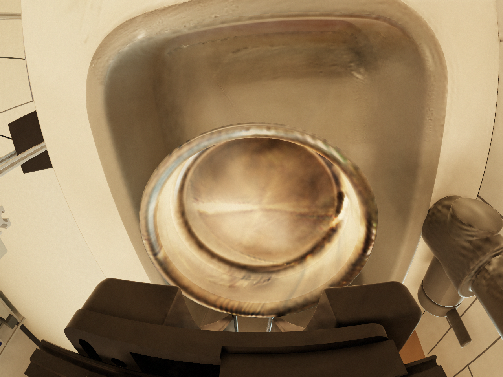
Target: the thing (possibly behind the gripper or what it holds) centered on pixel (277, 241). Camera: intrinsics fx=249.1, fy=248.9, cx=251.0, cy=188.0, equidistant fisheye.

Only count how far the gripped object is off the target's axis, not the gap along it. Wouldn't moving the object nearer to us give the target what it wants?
No

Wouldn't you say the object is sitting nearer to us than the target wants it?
Yes

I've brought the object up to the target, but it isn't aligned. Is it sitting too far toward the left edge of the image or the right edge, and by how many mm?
The left edge, 9.7 mm

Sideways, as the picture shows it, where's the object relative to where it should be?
Too far left

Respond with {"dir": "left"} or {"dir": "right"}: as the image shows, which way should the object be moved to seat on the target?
{"dir": "right"}
